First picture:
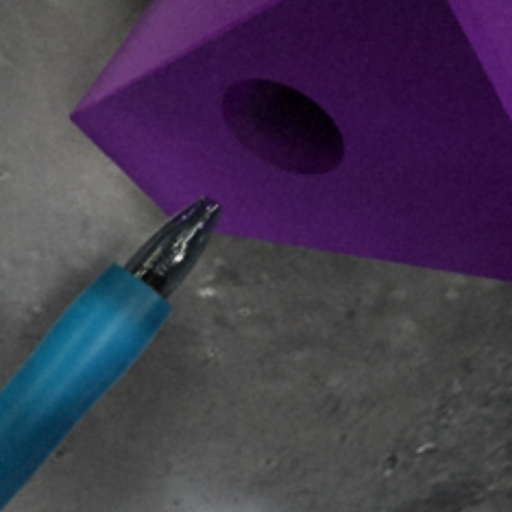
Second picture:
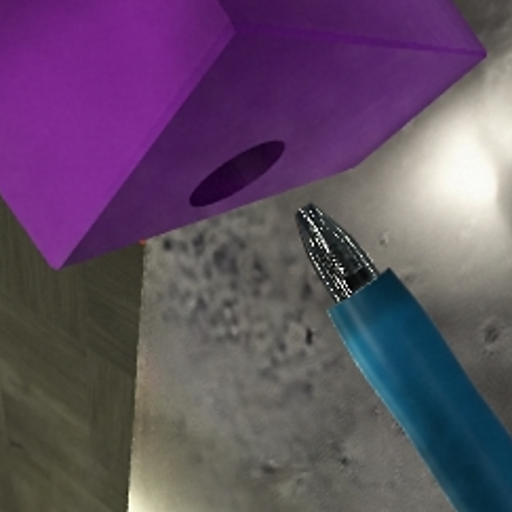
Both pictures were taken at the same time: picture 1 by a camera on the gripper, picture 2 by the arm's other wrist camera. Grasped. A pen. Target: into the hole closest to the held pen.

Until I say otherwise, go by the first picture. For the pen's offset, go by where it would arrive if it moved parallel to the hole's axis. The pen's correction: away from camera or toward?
Toward the camera.

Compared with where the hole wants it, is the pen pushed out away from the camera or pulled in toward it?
Pushed out
